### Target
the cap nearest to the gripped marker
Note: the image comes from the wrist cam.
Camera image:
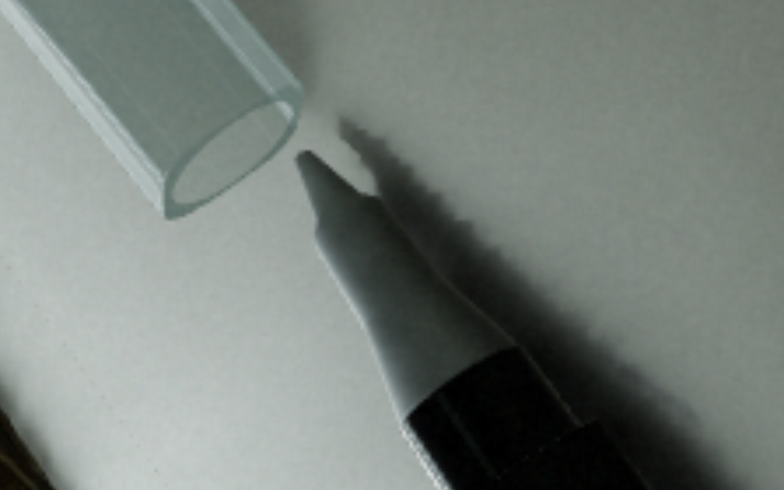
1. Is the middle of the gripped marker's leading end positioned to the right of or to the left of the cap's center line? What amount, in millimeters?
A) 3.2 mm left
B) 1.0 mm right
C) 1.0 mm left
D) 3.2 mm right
D
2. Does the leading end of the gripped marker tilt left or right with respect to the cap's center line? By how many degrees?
5° right
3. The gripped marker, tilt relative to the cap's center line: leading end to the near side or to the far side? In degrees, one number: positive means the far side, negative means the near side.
2
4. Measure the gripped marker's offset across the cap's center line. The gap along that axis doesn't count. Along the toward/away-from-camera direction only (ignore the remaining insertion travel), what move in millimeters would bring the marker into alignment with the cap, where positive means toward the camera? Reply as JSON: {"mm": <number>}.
{"mm": 2.0}
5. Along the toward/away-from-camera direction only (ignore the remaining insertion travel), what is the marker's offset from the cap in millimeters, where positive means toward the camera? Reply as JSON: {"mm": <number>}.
{"mm": -2.0}
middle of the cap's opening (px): (233, 153)
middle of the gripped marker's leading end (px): (299, 151)
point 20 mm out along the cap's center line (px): (444, 414)
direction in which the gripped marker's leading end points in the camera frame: [-0.54, -0.80, 0.27]
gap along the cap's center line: 1.9 mm
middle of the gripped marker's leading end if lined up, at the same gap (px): (251, 176)
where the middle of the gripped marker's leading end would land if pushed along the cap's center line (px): (280, 128)
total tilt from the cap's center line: 5°
